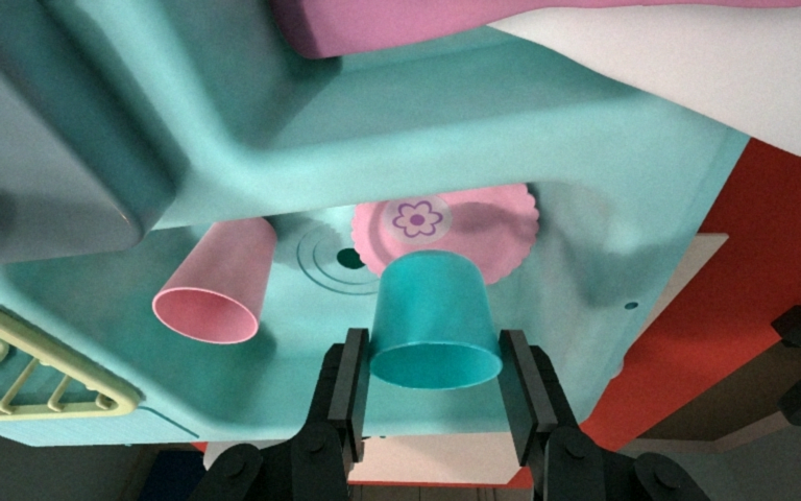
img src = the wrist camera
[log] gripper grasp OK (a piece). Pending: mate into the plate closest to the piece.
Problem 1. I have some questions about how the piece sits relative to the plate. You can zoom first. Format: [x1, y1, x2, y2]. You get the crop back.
[260, 100, 590, 430]
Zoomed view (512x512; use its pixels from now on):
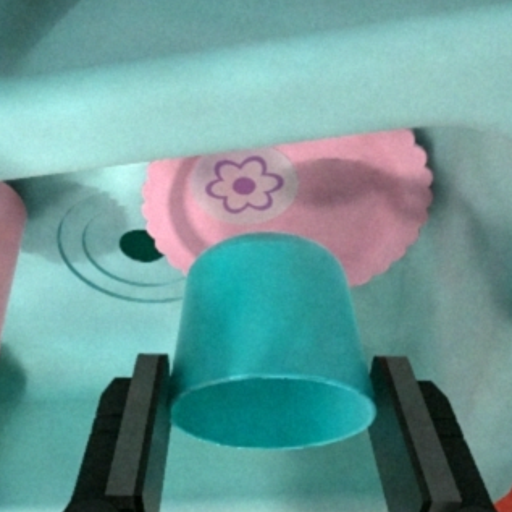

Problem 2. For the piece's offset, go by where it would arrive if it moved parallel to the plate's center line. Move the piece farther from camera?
Yes

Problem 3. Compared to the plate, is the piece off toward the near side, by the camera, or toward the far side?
Toward the near side, 4.1 mm.

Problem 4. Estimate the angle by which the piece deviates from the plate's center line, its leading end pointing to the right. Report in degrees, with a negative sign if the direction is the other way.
+1

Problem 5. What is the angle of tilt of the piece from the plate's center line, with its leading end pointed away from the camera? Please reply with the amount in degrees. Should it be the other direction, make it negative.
-6

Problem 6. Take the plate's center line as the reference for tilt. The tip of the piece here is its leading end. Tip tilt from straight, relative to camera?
6° toward the camera.
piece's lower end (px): [264, 270]
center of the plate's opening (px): [278, 215]
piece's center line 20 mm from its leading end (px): [266, 334]
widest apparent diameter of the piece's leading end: 139 px
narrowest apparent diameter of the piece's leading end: 78 px
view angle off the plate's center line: 44°
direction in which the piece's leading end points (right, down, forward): [0.02, -0.79, 0.61]
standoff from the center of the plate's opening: 26.0 mm
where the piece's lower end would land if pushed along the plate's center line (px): [261, 206]
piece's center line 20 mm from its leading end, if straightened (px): [267, 329]
